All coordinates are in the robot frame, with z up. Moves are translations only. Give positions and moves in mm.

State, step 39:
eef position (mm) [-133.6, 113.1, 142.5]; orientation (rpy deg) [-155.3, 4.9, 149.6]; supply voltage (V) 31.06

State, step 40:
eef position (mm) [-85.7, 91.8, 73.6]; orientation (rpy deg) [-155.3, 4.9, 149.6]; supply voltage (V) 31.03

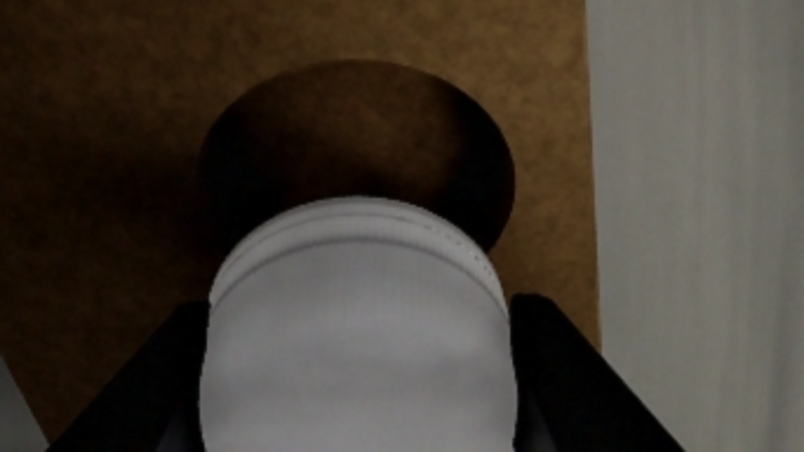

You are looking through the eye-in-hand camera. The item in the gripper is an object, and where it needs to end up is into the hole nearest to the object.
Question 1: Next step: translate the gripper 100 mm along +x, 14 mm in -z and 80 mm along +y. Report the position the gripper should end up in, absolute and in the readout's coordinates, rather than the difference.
[14.3, 171.8, 59.6]
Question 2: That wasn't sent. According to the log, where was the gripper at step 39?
[-133.6, 113.1, 142.5]
